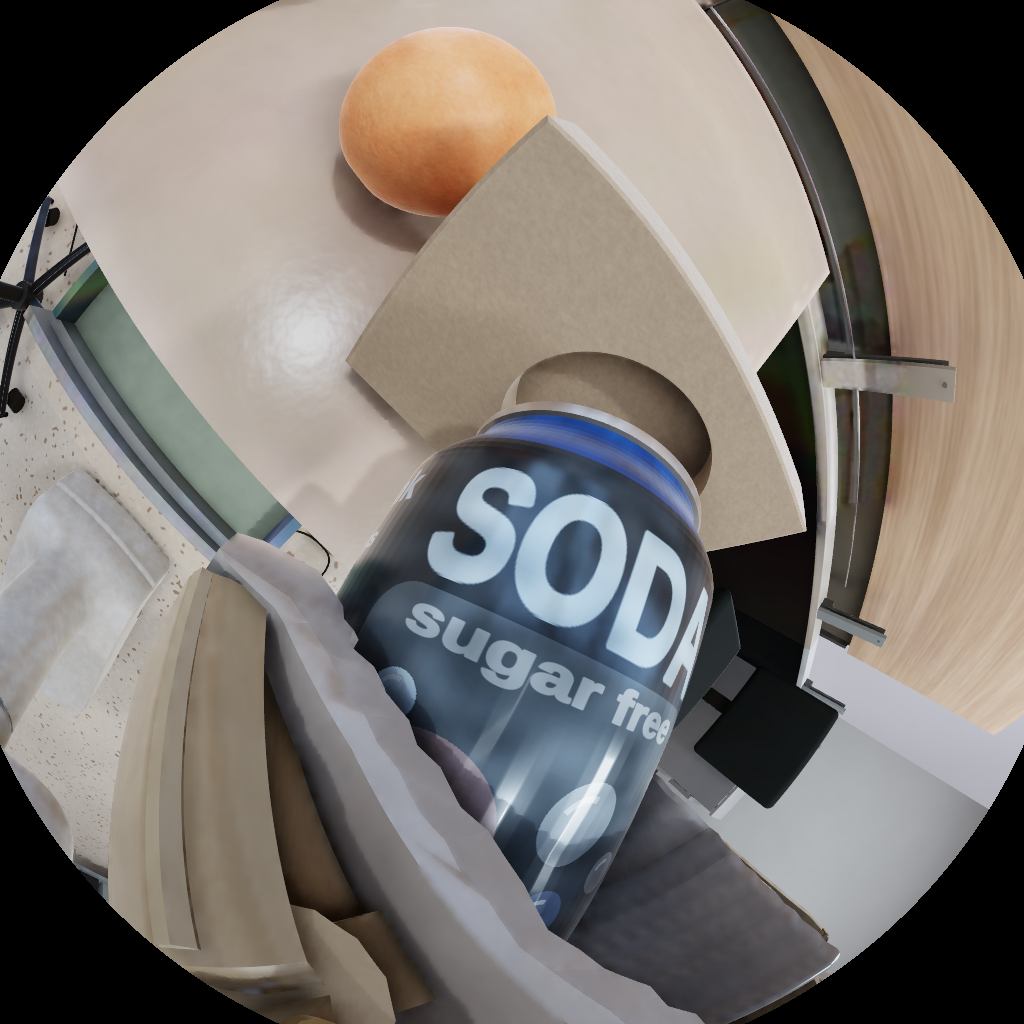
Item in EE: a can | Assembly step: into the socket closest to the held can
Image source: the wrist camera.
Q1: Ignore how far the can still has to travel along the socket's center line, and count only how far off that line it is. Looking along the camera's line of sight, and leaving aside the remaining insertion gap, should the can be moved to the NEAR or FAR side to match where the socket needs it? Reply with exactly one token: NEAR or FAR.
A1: FAR

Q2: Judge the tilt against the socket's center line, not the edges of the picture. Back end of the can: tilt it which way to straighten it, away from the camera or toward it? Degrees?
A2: Toward the camera, 7.6°
